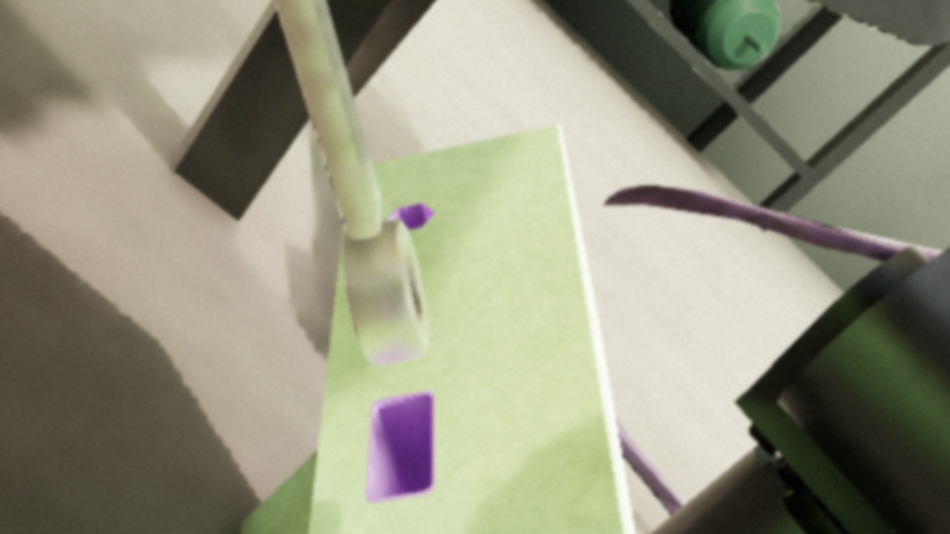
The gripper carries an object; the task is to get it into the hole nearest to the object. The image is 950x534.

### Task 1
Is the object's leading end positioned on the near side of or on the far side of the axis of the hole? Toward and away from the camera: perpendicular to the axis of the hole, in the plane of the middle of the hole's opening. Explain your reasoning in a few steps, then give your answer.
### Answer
Leading end at (402, 344), hole at (401, 444)
Gap along the axis ≈ 10.2 mm
Pushed straight in, it lands at (422, 407)
Its miss has a component of 28.6 px to the far side
Scale that way ≈ 5.31 px/mm
Offset = 28.6 / 5.31 = 5.4 mm
Final answer: Far side

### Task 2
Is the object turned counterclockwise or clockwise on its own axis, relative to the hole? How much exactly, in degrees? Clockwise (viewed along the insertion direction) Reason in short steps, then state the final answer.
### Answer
Across its leading end, its midline runs from (373, 350) to (430, 339)
Matched to the hole, that would run from (373, 349) to (430, 340)
So it's rolled about 2° counterclockwise
Final answer: Counterclockwise, 2 degrees

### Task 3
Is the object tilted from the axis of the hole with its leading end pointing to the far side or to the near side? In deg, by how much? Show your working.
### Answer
If it were straight, the object would be seen about 53° from end-on
It's seen about 51° from end-on
Its rear end leans 53 - 51 = 2° to the near side, so its leading end points to the far side
Final answer: Far side, 2 degrees

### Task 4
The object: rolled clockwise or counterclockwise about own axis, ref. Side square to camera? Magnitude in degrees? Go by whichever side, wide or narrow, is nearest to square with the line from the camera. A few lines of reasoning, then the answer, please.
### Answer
Across its leading end, its midline runs from (373, 350) to (430, 339)
Square to the camera, that would run from (374, 353) to (430, 336)
So it's rolled about 9° clockwise
Final answer: Clockwise, 9 degrees
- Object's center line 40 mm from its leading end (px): (313, 44)
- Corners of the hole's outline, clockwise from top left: (373, 403), (432, 392), (431, 489), (367, 500)
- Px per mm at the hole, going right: 8.2
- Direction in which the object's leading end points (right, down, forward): [0.22, 0.75, 0.62]
